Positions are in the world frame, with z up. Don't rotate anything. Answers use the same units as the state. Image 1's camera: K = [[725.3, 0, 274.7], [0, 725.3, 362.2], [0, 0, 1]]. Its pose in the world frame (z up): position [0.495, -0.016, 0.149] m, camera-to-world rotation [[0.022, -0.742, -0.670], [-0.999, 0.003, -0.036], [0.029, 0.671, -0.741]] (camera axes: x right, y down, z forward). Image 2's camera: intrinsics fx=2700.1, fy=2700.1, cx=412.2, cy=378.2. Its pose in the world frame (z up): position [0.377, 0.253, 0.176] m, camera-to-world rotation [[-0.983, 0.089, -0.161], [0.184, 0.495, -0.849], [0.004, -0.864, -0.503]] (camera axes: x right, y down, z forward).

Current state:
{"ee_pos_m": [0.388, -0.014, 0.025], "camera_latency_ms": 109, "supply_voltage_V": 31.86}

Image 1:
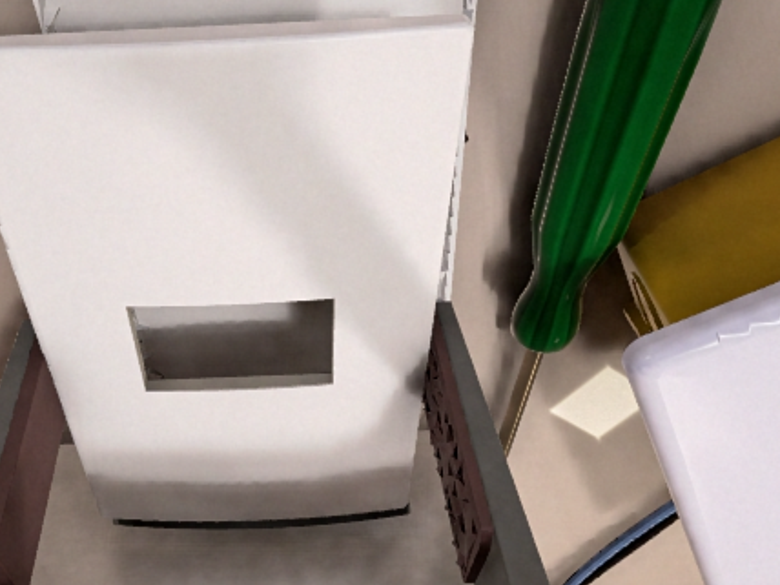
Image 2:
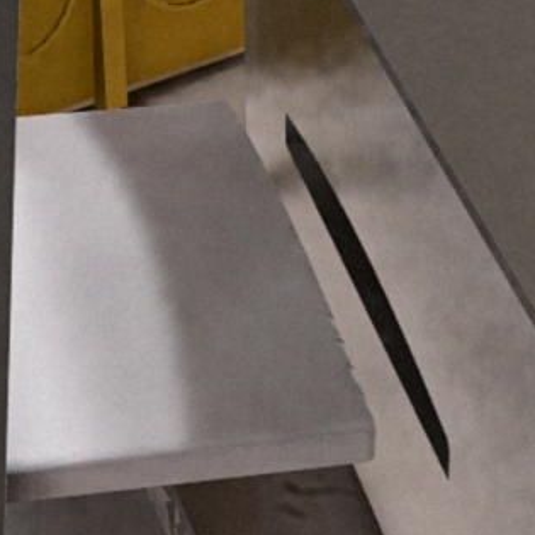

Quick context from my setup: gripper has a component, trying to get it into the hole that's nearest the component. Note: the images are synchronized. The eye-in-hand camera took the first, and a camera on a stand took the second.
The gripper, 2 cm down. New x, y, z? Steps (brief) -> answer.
Now at [0.388, -0.014, 0.025]
Move by [0.000, 0.000, -0.020]
x: 0.388 + 0.000 = 0.388
y: -0.014 + 0.000 = -0.014
z: 0.025 - 0.020 = 0.005
Answer: [0.388, -0.014, 0.005]

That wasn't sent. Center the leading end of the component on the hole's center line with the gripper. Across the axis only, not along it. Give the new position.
[0.388, -0.016, 0.021]

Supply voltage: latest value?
31.86 V
